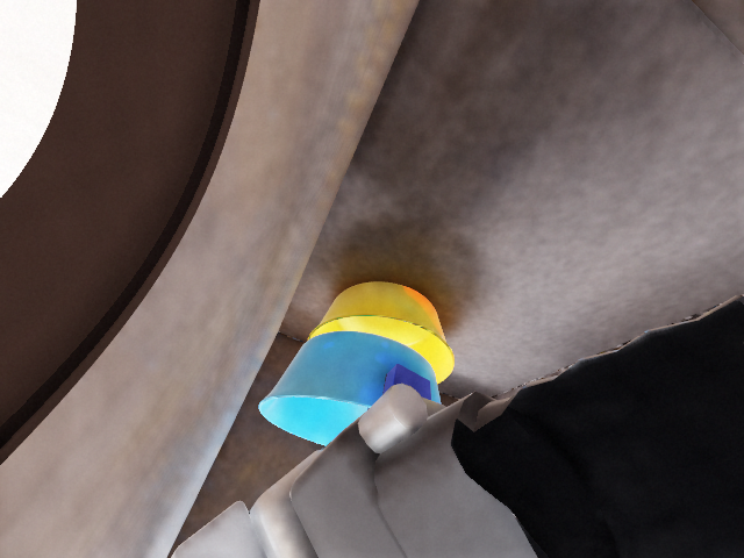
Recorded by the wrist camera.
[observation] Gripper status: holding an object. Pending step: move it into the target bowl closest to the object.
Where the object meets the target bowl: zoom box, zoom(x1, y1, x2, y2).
zoom(190, 180, 490, 480)
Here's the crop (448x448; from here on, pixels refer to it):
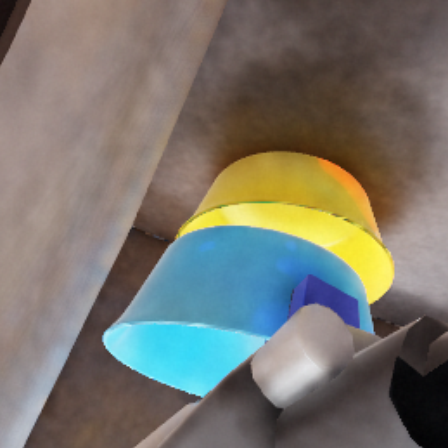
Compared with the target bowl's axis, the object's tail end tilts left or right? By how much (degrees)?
left, 2.7°
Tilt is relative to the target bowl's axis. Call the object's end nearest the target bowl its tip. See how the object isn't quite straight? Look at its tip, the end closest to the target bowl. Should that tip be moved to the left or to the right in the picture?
Left
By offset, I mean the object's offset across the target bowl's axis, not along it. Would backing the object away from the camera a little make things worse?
No
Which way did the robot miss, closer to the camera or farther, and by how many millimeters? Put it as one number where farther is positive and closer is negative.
-15.5 mm
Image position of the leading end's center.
(264, 276)
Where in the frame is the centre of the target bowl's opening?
(280, 268)
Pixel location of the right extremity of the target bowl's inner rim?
(385, 284)
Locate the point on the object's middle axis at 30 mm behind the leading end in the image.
(251, 341)
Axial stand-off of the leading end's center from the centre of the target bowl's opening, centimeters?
1.39 cm
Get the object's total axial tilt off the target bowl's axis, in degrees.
4.3°
